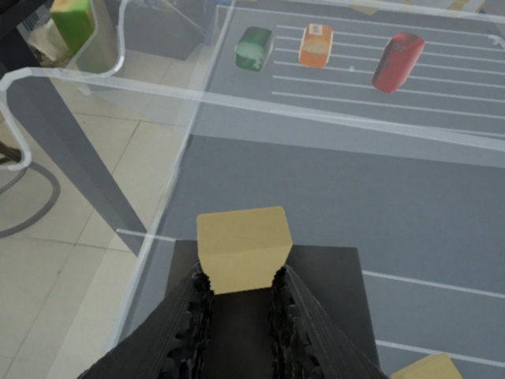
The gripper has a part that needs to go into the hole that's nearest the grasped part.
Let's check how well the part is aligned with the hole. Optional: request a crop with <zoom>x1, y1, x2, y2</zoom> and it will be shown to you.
<zoom>170, 200, 320, 350</zoom>
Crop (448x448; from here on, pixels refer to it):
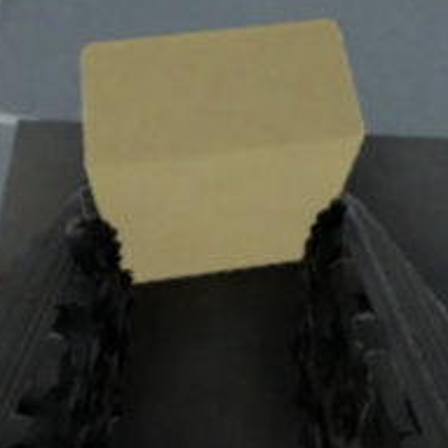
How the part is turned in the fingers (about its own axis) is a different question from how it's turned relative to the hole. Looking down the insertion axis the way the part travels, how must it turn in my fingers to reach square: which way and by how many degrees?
Clockwise, 11 degrees
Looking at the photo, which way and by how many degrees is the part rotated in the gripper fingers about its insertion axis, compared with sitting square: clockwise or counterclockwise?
counterclockwise, 11°
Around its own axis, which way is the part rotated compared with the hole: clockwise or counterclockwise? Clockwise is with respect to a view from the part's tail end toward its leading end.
counterclockwise
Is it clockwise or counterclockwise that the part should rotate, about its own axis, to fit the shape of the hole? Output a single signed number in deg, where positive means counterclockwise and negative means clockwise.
-10
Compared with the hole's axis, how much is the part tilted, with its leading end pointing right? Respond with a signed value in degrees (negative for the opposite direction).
-1
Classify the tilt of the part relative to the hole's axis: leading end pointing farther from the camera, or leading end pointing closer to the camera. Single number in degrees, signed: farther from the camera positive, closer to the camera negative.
-1
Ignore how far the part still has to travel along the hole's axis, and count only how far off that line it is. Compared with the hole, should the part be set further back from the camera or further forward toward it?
Further back
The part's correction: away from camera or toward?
Away from the camera.
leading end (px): [211, 222]
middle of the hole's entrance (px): [217, 217]
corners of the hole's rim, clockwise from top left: [123, 158], [317, 167], [319, 280], [110, 271]
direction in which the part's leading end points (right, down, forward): [-0.05, 0.57, 0.82]
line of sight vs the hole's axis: 17°
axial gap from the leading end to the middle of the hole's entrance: 4.6 mm
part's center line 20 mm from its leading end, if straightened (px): [212, 152]
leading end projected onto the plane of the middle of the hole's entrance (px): [211, 234]
